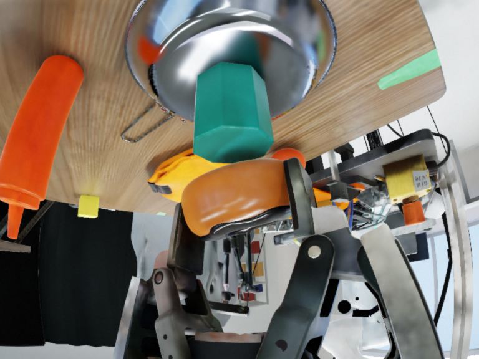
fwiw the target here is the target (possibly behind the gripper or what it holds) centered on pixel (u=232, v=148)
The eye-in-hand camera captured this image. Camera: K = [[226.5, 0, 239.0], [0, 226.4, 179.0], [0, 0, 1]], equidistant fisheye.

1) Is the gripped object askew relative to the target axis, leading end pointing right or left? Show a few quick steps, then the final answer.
Leading end at (235, 177)
20 mm back along its center line: (244, 214)
If it were straight, that would be at (237, 215)
The difference has a component of 7.4 px right
At about 1.99 px/mm, that's 7.4 / 1.99 = 3.7 mm
Its back end leans asin(3.7 / 20) = 11° that way, so its leading end points left
Answer: left

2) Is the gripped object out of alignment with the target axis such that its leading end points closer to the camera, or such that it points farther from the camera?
closer

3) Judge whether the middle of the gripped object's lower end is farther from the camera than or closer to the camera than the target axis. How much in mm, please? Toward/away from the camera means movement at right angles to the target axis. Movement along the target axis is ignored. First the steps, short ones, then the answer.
Leading end at (235, 177), target at (232, 148)
Gap along the axis ≈ 9.7 mm
Pushed straight on, it lands at (234, 160)
Its miss has a component of 12.5 px farther from the camera
Scale that way ≈ 0.85 px/mm
Offset = 12.5 / 0.85 = 14.7 mm
Answer: 14.7 mm farther
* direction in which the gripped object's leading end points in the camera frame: [-0.24, -0.94, 0.25]
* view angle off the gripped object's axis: 75 degrees
